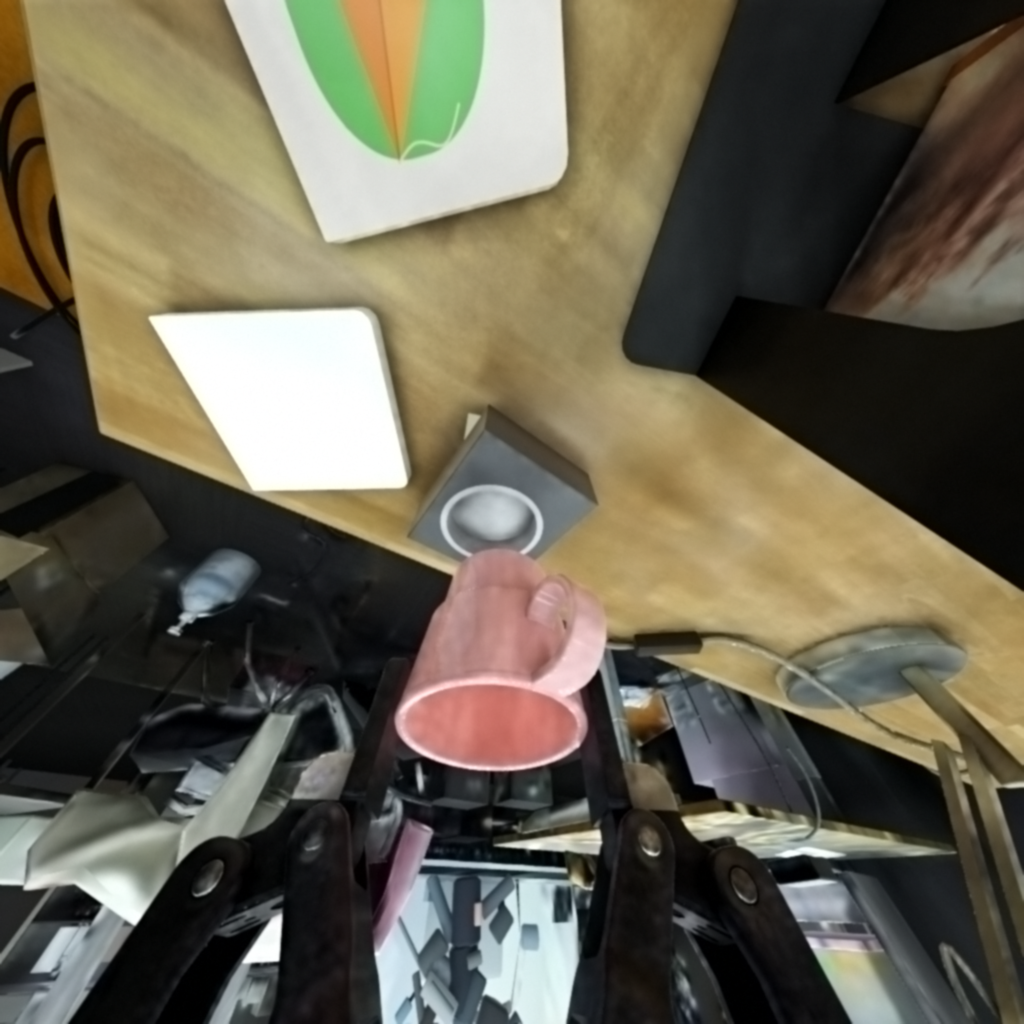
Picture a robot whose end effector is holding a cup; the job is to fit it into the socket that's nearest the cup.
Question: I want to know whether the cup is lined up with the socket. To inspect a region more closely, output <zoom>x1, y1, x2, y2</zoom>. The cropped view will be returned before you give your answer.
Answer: <zoom>330, 470, 750, 890</zoom>
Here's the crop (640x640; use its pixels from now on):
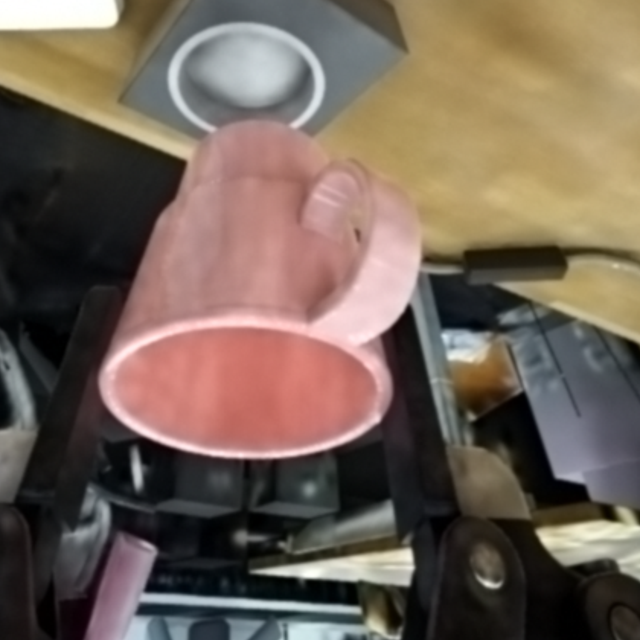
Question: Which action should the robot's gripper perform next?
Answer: Tilt the cup's tail end 6 deg farther from the camera, pivoting on its leading end. Shift the cup 6.6 mm left and 6.5 mm closer to the camera. Then slide it straight in.
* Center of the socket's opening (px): (246, 87)
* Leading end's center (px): (259, 174)
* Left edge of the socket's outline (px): (177, 82)
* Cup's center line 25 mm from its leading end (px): (255, 238)
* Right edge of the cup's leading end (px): (330, 179)
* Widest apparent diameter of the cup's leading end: 143 px
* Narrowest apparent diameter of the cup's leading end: 103 px
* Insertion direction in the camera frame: [0.01, -0.63, 0.78]
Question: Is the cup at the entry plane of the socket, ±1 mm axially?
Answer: No
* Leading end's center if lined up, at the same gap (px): (239, 160)
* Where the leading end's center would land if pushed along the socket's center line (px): (263, 100)
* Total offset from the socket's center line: 9.2 mm
